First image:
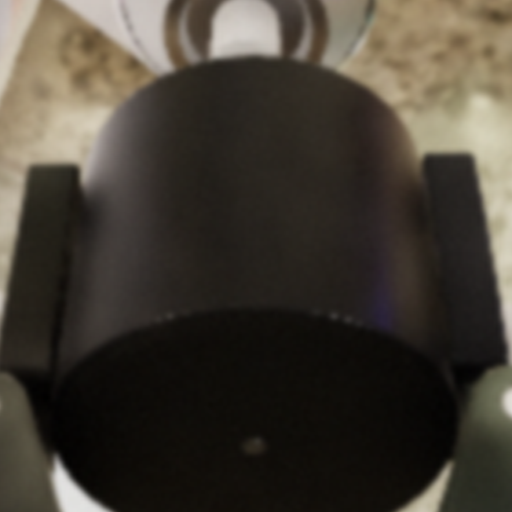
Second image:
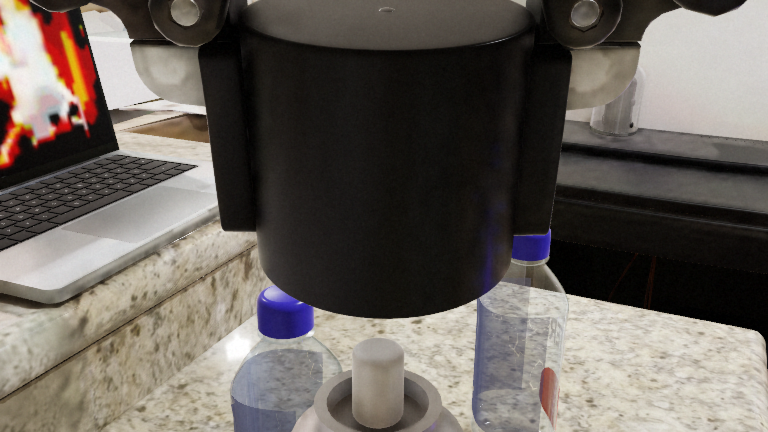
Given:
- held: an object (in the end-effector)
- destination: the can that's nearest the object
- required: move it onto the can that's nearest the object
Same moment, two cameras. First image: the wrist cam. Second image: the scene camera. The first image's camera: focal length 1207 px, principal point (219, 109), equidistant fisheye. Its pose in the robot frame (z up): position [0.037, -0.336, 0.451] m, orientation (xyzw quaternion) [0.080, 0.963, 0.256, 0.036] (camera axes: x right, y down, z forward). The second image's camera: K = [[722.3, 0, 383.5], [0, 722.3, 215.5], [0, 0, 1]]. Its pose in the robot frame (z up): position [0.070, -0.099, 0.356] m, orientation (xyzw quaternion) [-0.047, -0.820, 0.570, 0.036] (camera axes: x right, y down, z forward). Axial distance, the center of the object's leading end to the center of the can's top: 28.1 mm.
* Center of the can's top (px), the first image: (244, 69)
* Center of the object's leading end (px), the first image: (254, 191)
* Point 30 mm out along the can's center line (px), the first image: (242, 164)
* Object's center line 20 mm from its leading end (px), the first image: (254, 287)
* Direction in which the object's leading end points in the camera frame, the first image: [0.02, -0.62, 0.79]
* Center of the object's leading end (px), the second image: (385, 244)
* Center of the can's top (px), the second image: (377, 348)
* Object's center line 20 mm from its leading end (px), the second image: (385, 155)
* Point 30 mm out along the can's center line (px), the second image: (378, 225)
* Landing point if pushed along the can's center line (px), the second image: (384, 363)
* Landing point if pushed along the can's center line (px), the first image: (254, 100)
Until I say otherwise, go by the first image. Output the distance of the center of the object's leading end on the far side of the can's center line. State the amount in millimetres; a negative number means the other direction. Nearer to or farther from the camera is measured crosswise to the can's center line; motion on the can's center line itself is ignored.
6.1
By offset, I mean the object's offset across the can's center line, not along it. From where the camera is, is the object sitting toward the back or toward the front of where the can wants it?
back
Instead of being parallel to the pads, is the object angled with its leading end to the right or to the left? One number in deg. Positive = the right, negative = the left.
0
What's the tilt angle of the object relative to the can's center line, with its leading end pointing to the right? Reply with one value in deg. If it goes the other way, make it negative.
0
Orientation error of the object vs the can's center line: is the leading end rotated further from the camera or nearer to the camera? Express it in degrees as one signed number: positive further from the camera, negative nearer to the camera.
-8
